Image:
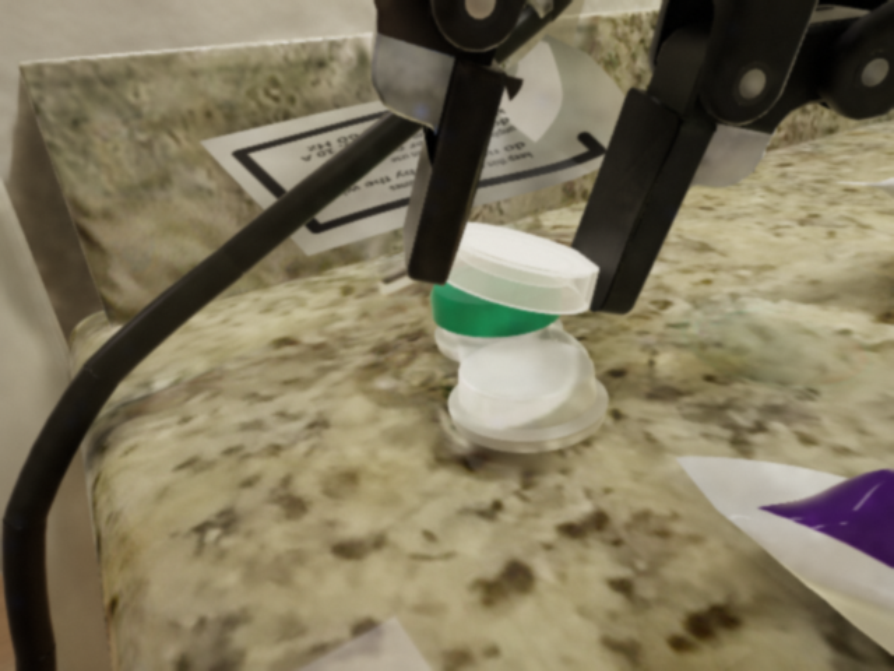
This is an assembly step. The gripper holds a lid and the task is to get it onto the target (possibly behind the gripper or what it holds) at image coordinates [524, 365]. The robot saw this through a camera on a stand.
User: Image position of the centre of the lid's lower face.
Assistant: [509, 282]
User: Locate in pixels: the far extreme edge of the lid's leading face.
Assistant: [506, 263]
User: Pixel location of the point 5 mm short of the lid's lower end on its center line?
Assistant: [516, 257]
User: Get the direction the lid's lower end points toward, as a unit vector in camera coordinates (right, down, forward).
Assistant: [-0.23, 0.91, 0.35]
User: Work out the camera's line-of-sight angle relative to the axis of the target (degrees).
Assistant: 61.8°
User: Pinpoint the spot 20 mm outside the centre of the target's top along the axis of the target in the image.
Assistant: [520, 270]
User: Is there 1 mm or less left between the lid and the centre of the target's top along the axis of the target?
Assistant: no
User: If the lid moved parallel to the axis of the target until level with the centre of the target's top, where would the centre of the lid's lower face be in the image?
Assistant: [513, 357]
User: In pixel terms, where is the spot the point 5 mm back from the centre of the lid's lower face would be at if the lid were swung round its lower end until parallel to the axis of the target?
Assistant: [508, 257]
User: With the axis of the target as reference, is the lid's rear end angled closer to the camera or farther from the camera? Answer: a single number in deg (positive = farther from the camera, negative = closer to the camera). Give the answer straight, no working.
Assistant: 5.8
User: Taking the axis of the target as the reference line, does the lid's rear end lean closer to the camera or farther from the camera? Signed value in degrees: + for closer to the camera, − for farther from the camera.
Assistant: -5.8
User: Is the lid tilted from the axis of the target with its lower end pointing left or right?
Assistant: left
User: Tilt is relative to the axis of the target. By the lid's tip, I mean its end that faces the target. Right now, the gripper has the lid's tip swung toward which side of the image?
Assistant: Left
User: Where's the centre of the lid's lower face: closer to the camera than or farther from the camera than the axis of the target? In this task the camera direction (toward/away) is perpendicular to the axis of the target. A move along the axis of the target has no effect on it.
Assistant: farther
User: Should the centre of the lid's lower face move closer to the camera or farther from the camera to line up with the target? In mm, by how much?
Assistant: closer, 3.4 mm
